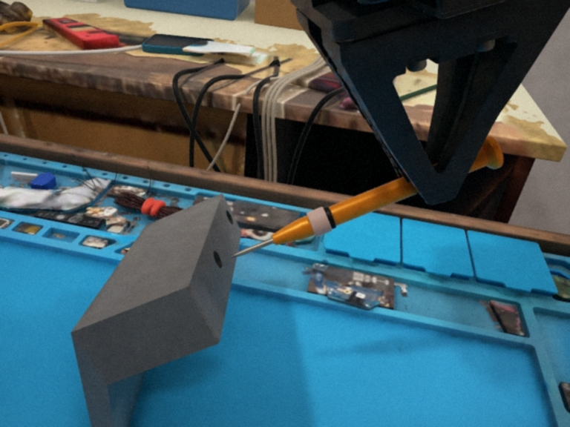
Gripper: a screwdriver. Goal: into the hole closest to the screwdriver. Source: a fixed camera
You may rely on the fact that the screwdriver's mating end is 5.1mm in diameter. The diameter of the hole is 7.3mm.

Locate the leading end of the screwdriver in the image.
(231, 257)
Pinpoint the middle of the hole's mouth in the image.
(217, 259)
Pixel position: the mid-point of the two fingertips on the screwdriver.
(431, 187)
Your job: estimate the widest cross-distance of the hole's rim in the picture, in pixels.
18 px
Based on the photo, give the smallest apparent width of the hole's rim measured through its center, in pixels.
5 px
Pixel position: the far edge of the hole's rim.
(220, 258)
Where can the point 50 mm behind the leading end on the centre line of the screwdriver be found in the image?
(348, 209)
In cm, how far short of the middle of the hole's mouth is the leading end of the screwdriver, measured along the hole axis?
0.5 cm
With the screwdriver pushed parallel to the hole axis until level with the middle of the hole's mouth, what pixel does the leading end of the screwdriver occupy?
(220, 261)
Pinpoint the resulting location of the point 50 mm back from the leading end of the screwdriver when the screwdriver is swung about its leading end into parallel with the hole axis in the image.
(349, 210)
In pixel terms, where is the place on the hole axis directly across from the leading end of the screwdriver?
(228, 255)
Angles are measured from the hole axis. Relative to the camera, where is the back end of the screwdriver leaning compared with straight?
Away from the camera
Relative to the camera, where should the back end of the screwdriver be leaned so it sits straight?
Toward the camera
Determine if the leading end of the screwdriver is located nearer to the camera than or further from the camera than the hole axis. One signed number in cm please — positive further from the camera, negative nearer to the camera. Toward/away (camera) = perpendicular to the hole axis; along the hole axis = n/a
0.3
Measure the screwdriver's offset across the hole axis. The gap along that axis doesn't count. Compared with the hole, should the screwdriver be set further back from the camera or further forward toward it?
Further forward
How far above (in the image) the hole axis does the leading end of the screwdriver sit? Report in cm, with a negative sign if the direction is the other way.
-0.1
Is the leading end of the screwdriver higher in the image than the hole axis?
no
